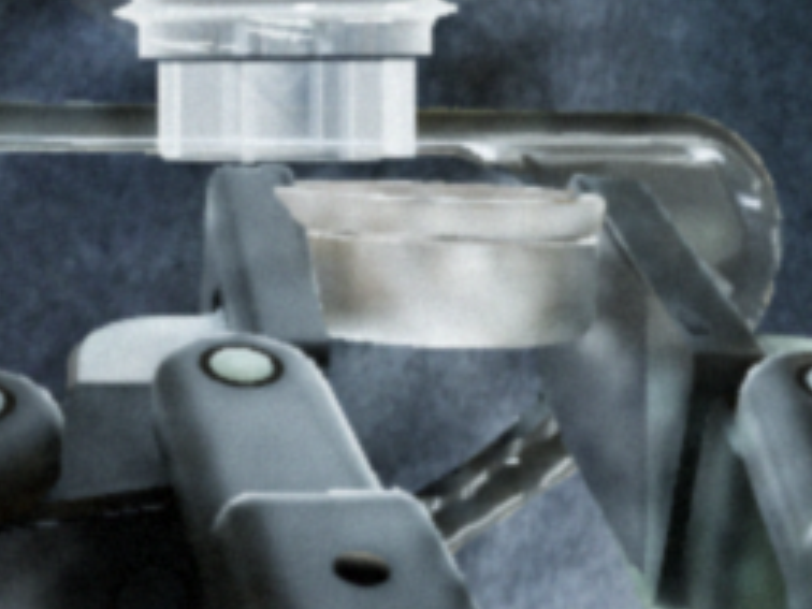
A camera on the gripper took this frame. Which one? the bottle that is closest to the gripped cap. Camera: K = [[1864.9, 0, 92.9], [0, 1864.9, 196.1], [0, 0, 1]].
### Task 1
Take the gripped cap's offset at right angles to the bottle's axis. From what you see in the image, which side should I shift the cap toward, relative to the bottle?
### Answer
The left
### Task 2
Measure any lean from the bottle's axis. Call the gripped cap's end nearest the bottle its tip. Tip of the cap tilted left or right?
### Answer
Right
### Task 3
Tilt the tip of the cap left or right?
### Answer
Left
